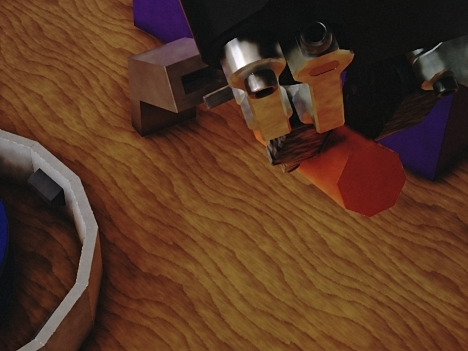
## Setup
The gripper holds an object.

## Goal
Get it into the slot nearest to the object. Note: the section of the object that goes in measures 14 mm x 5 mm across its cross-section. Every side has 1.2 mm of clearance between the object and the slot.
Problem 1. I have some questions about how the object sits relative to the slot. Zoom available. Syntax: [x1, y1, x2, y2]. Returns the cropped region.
[110, 0, 300, 190]
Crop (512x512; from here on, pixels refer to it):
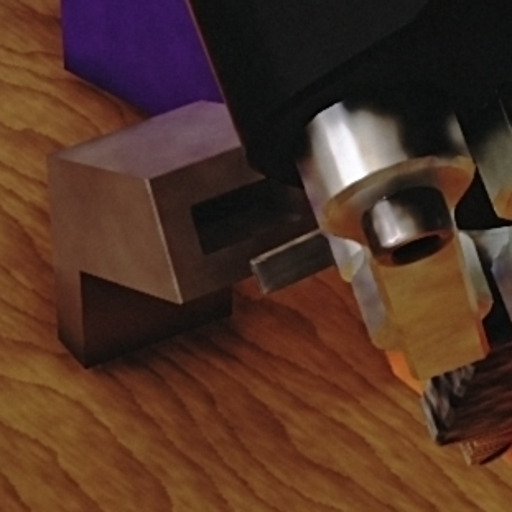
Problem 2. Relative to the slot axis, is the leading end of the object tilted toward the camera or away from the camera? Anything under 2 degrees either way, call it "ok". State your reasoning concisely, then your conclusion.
If it were straight, the object would be seen about 28° from end-on
It's seen about 18° from end-on
Its back end leans 28 - 18 = 10° toward the camera, so its leading end points away from the camera
=> away
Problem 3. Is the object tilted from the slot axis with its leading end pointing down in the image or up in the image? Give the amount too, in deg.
up, 6 degrees
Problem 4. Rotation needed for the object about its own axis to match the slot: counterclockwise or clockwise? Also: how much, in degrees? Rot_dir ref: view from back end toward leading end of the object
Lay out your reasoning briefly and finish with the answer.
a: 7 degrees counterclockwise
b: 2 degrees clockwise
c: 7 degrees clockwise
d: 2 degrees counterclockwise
Across its leading end, its midline runs from [254, 276] to [347, 234]
Matched to the slot, that would run from [252, 271] to [349, 240]
So it's rolled about 7° counterclockwise
=> c
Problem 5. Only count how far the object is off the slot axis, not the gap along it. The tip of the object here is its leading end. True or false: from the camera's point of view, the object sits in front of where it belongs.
True
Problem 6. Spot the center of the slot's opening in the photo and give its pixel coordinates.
[247, 212]
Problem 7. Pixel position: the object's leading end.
[301, 255]
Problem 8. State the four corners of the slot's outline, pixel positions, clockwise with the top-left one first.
[190, 206], [289, 169], [302, 218], [203, 255]
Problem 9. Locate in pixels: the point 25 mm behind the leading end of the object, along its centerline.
[351, 291]
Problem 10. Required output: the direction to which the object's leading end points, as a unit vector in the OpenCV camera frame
[-0.27, -0.26, 0.93]
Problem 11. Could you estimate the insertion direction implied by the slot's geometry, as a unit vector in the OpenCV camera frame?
[-0.47, -0.20, 0.86]
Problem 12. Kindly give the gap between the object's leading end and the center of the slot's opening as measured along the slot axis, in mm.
25.4 mm
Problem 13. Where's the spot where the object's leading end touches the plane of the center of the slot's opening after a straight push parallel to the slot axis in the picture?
[220, 233]
